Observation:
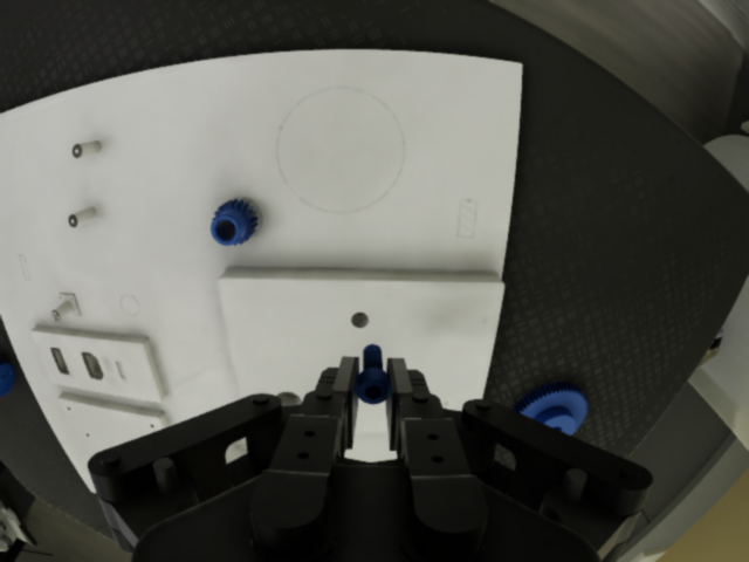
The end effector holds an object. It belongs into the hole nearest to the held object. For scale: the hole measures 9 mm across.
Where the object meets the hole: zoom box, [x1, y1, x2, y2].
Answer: [310, 300, 430, 420]
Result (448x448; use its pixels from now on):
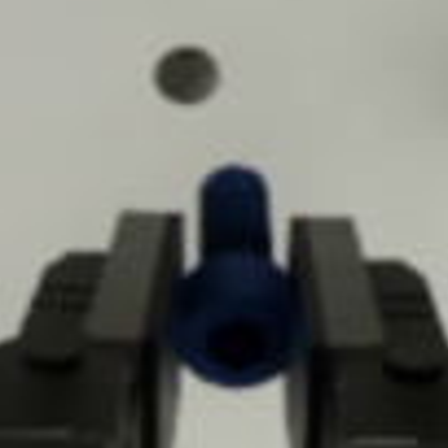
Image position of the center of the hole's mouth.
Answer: (187, 76)
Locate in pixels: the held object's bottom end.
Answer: (233, 191)
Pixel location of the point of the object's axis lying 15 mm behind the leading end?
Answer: (235, 266)
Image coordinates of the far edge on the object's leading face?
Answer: (232, 219)
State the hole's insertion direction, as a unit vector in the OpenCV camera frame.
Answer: [-0.01, -0.40, 0.92]
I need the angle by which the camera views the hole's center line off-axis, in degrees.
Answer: 30
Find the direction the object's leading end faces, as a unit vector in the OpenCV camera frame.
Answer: [-0.02, -0.40, 0.91]
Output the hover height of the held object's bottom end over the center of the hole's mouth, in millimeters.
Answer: 32.0
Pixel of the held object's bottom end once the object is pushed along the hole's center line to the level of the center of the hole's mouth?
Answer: (233, 62)
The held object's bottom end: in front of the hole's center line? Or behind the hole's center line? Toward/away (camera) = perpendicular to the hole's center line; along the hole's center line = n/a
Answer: In front
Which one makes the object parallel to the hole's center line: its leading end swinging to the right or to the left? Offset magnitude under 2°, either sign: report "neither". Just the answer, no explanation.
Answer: neither
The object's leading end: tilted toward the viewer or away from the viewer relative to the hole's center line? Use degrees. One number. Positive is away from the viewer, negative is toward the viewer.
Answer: 0
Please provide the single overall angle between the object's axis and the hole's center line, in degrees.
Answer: 1
